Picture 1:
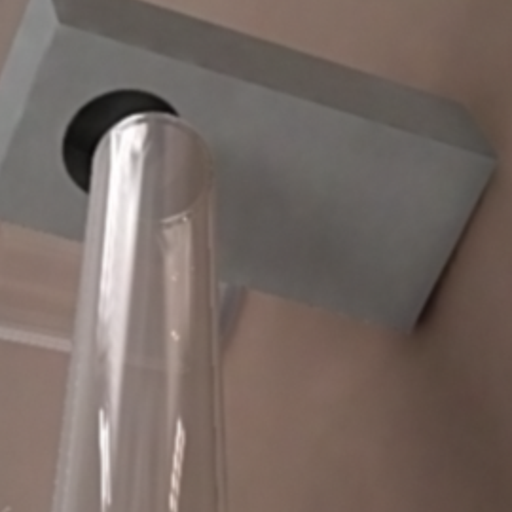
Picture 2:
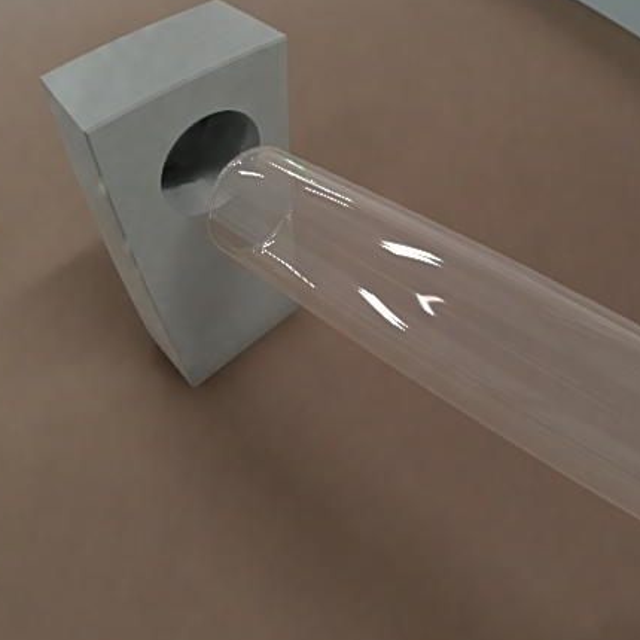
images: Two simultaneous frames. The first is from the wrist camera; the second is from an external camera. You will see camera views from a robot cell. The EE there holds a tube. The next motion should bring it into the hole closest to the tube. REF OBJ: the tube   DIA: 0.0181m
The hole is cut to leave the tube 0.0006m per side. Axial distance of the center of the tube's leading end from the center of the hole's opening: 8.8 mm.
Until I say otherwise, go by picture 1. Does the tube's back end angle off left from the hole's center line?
yes

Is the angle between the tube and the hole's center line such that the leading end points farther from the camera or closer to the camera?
farther

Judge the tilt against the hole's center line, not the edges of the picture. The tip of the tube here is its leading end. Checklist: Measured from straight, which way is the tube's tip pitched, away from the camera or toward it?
The tip is pitched 9° away from the camera.

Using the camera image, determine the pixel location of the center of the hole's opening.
(124, 146)

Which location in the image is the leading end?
(153, 169)

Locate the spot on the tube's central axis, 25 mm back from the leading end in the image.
(151, 232)

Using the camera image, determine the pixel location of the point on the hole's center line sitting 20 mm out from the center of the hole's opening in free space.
(144, 208)

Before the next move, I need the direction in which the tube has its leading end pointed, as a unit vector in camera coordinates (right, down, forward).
[0.00, -0.39, 0.92]

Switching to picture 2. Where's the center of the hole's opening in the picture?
(212, 164)

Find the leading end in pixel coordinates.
(253, 200)

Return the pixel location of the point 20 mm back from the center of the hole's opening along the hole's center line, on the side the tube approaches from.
(291, 234)

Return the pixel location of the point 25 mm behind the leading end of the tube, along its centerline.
(373, 269)

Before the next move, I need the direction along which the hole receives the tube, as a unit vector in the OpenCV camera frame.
[-0.74, -0.60, 0.32]

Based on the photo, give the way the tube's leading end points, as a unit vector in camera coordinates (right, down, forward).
[-0.78, -0.44, 0.45]

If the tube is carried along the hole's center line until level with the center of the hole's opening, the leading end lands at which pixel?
(221, 173)

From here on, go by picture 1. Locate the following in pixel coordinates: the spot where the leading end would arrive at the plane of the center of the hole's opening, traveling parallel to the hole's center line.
(144, 143)
